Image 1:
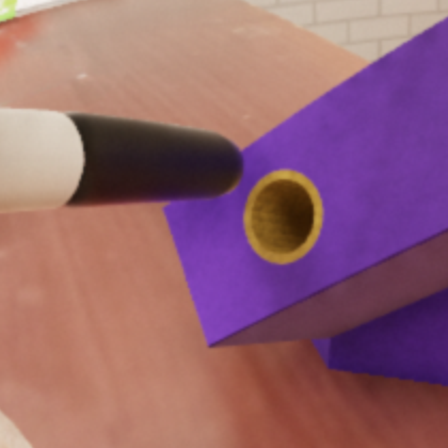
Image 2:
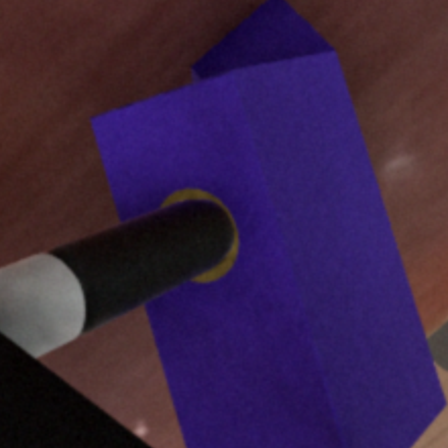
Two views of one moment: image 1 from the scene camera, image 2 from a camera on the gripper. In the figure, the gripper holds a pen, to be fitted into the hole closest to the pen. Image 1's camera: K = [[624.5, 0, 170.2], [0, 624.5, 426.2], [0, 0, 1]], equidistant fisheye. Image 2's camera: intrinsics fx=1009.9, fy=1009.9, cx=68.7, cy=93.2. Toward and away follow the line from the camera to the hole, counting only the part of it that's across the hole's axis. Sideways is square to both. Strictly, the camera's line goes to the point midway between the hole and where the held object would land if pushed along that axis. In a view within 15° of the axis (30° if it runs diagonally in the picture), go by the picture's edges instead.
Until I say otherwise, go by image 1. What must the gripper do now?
Tilt the pen's tail end 6° up in the image and 7° farther from the camera, pivoting on its leading end. Shift the pen 5.0 mm down in the image and 5.7 mm closer to the camera. Then guide it straight in.
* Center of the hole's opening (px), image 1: (281, 216)
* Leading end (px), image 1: (223, 166)
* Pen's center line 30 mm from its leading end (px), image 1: (43, 160)
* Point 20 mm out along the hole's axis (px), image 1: (178, 198)
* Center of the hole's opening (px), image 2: (195, 235)
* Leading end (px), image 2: (213, 227)
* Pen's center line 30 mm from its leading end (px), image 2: (46, 300)
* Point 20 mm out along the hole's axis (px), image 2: (114, 271)
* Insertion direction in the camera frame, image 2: [0.59, -0.10, 0.80]
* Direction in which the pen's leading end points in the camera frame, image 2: [0.69, -0.17, 0.70]
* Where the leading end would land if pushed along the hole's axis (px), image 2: (239, 215)
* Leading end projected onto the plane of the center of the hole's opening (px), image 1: (256, 174)
